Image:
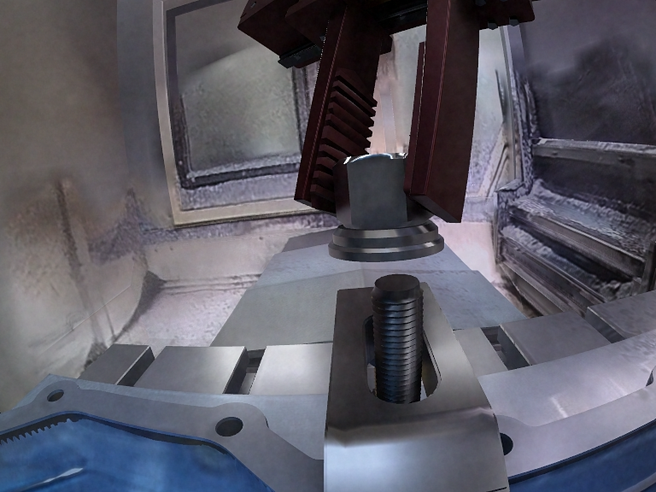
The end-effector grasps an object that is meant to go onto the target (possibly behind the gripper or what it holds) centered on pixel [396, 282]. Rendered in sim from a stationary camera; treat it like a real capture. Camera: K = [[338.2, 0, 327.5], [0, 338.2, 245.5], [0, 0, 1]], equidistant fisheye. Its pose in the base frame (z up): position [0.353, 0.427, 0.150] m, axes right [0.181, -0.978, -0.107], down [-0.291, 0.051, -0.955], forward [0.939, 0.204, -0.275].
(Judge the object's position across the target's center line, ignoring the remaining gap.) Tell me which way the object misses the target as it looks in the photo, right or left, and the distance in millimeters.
Left, 2.5 millimeters
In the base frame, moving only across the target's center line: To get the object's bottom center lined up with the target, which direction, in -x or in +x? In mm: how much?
2.5 mm -x
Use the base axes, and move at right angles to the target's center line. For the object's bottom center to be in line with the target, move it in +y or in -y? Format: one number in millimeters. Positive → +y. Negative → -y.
-2.5
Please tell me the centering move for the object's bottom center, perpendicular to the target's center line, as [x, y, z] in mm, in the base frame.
[-2.5, -2.5, 0.0]
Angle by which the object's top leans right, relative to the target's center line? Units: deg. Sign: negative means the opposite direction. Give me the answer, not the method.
0
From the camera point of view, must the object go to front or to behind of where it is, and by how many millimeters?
To front, 2.5 mm
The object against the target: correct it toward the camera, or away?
toward the camera
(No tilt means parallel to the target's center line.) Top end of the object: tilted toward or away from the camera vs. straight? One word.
away
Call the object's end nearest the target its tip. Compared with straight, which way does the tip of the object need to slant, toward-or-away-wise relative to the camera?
Away from the camera
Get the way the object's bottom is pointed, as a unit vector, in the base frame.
[-0.11, 0.00, -0.99]
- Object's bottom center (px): (386, 248)
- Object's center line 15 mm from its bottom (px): (382, 193)
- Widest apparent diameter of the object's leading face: 115 px
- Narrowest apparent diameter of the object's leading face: 23 px
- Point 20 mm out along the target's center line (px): (393, 211)
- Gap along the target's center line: 9.2 mm
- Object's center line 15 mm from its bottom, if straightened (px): (382, 194)
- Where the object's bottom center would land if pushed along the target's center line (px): (388, 279)
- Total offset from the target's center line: 3.5 mm
